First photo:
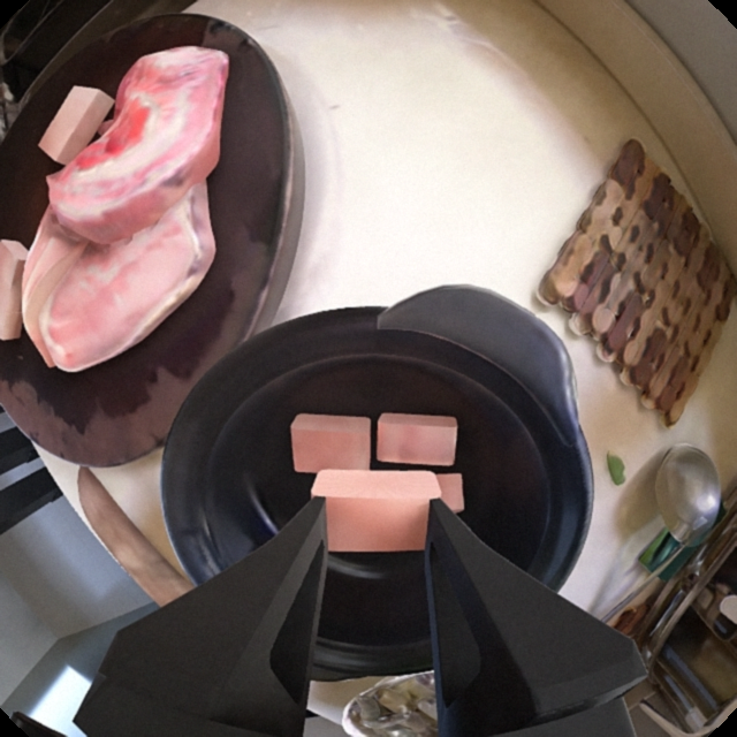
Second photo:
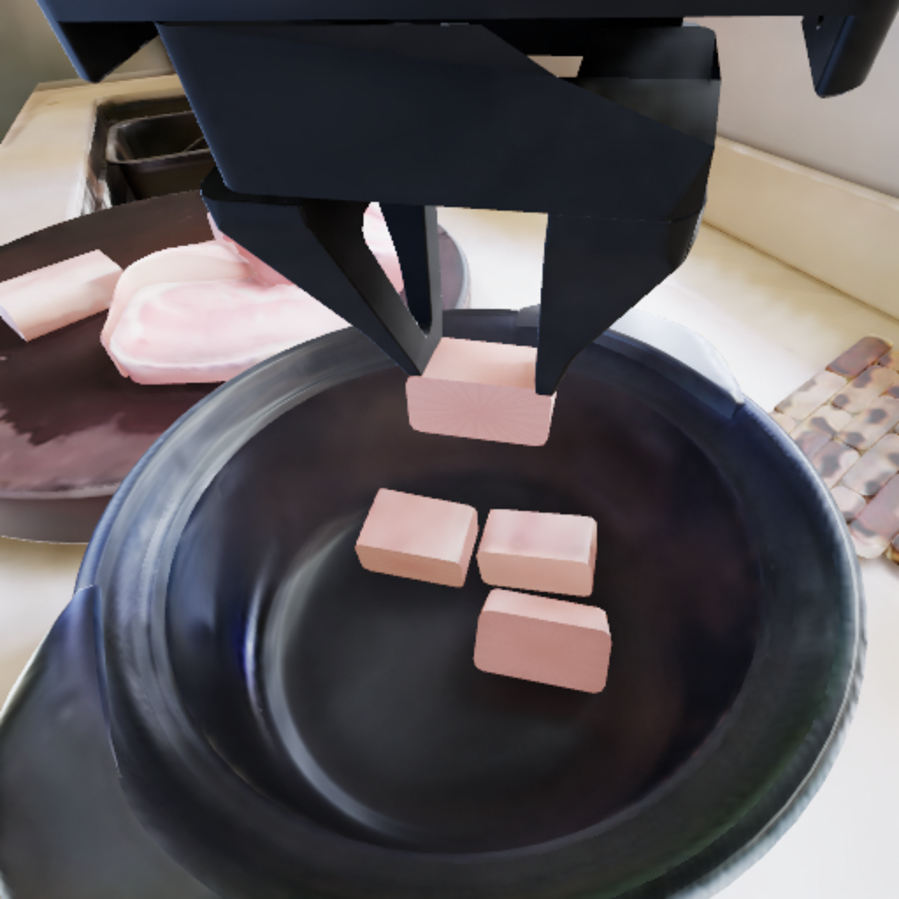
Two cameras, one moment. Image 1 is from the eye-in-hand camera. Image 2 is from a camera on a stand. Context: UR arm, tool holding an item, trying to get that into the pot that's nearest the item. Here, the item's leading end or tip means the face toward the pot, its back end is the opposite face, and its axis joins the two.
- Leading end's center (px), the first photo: [376, 496]
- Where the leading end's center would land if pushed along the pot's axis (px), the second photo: [483, 419]
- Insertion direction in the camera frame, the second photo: [0.04, 0.72, 0.69]
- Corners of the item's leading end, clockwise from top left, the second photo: [431, 388], [552, 403], [544, 449], [412, 430]

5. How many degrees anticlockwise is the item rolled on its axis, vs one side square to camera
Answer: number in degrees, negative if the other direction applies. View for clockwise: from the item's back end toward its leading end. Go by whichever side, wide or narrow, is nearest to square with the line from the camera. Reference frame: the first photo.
1
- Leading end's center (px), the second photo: [483, 416]
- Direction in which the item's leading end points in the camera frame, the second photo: [0.03, 0.74, 0.68]
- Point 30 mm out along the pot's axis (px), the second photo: [445, 394]

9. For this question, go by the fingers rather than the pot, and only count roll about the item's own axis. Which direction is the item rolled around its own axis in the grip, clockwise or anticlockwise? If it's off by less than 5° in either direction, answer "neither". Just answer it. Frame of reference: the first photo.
neither
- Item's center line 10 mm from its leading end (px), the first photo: [376, 511]
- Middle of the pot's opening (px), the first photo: [368, 554]
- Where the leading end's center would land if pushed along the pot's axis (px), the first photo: [376, 495]
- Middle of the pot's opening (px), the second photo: [451, 484]

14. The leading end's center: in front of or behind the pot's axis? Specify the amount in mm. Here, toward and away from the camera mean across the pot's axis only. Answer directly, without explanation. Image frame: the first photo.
27.7 mm in front

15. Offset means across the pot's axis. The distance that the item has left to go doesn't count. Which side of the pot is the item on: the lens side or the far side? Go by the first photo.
the lens side
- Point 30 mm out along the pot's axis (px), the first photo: [365, 610]
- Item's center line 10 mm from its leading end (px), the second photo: [484, 389]
